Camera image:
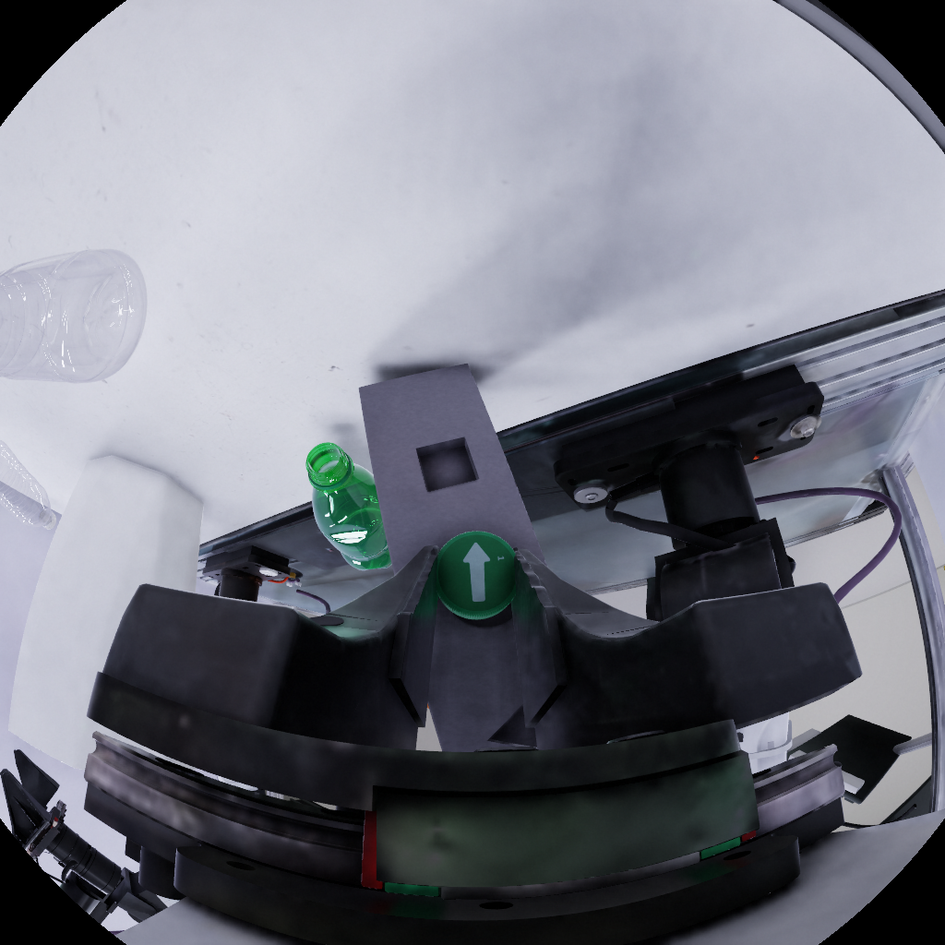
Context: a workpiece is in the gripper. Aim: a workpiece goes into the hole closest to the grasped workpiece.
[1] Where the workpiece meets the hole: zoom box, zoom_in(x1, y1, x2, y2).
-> zoom_in(350, 470, 560, 680)
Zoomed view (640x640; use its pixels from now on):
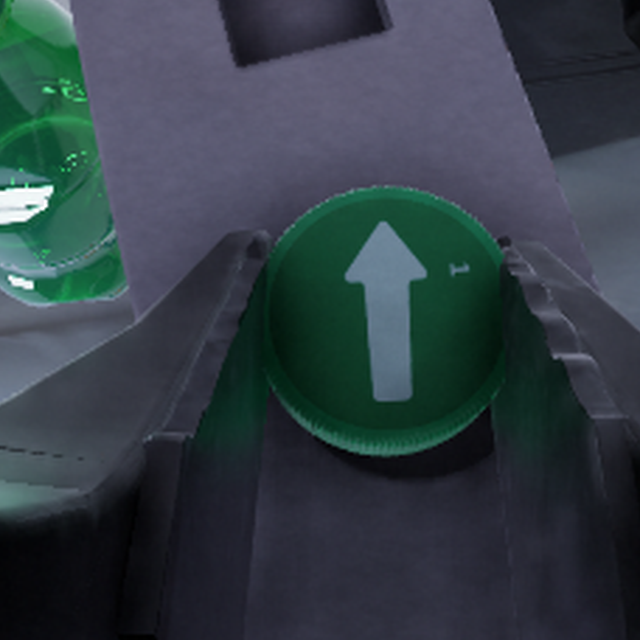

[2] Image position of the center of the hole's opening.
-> (410, 353)

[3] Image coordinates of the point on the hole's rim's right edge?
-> (539, 351)

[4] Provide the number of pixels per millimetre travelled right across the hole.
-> 7.6

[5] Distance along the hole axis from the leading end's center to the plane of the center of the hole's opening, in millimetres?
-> Hard to tell when looking along the axis: about 6 to 24 mm. A side view would help.

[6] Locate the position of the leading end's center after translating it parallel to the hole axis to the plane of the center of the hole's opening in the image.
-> (381, 362)

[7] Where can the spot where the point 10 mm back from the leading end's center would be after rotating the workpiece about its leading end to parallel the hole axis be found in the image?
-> (386, 307)

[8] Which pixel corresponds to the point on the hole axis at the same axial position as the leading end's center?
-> (416, 320)

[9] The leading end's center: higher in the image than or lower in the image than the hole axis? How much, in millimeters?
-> 1.2 mm lower

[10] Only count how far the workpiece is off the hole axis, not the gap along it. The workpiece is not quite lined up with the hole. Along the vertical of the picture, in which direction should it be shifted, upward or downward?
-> Upward

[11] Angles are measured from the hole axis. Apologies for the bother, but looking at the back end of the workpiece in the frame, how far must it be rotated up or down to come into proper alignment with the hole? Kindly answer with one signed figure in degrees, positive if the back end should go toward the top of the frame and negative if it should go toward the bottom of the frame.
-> +5.5°

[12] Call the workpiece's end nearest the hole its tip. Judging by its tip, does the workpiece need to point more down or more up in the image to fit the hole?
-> down
